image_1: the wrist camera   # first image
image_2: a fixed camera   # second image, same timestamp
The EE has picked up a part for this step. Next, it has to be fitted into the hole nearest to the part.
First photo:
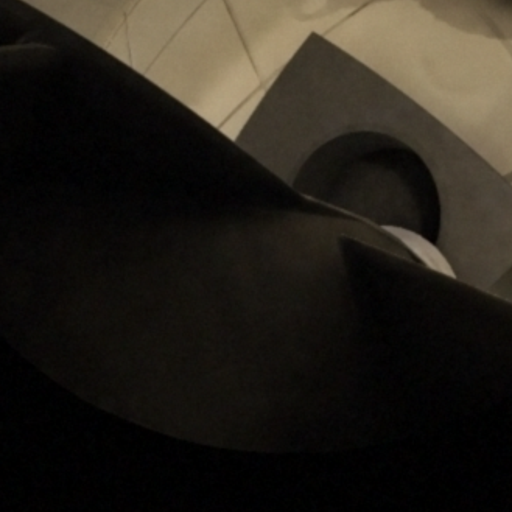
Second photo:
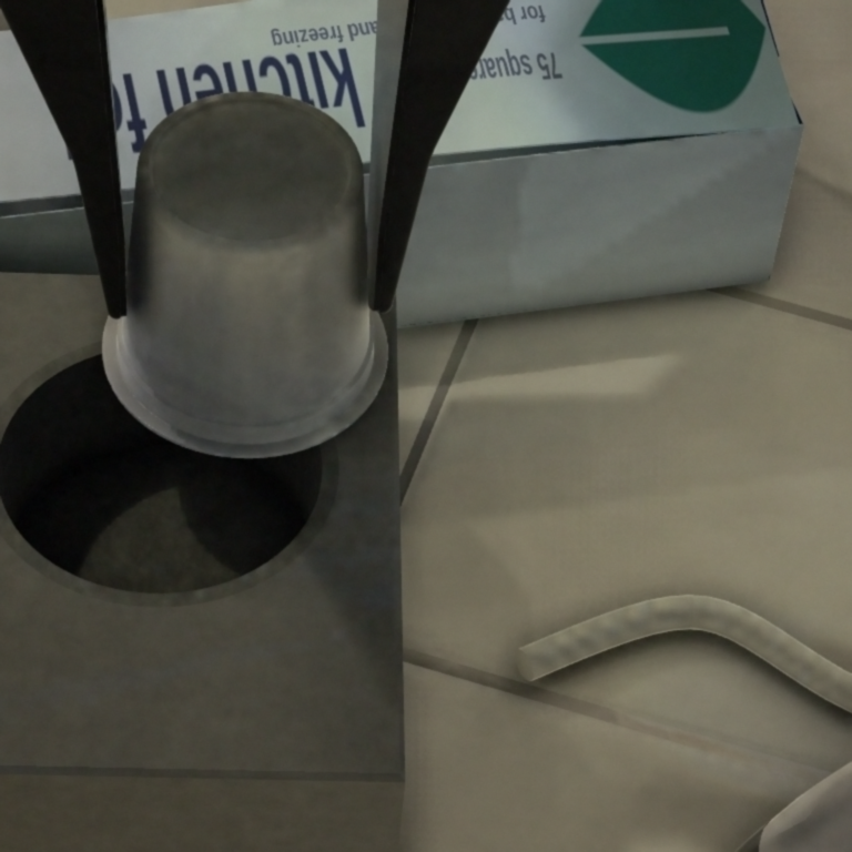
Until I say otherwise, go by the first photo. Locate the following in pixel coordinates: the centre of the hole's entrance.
(355, 215)
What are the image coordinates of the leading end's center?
(382, 306)
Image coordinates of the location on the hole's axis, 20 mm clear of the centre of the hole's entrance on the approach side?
(322, 212)
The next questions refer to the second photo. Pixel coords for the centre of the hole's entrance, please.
(160, 464)
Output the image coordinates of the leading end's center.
(245, 348)
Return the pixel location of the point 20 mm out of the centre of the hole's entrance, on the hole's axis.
(160, 388)
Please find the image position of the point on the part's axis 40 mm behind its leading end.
(250, 192)
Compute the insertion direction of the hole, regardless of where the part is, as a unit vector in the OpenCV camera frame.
[-0.07, 0.66, 0.75]
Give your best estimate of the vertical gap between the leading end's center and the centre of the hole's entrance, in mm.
0.6 mm
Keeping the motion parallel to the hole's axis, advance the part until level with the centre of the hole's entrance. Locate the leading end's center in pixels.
(245, 350)
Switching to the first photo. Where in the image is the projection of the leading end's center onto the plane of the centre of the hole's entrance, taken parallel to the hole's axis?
(383, 306)
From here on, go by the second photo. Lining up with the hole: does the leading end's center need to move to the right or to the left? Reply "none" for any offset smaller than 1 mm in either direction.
Left
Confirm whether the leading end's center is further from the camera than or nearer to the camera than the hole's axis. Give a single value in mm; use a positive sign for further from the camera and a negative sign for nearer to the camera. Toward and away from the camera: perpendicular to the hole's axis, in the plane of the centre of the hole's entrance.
27.1
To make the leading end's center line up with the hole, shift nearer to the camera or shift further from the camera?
Nearer
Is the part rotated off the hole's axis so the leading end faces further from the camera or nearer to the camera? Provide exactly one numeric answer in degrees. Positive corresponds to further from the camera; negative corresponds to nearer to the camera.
1
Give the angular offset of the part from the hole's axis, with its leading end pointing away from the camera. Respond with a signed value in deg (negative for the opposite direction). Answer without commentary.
1
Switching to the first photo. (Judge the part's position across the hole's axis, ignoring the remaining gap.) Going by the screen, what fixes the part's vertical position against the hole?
Bring it higher
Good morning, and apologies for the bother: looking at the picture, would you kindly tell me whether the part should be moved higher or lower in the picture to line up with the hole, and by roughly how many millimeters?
Higher, by 30.6 mm
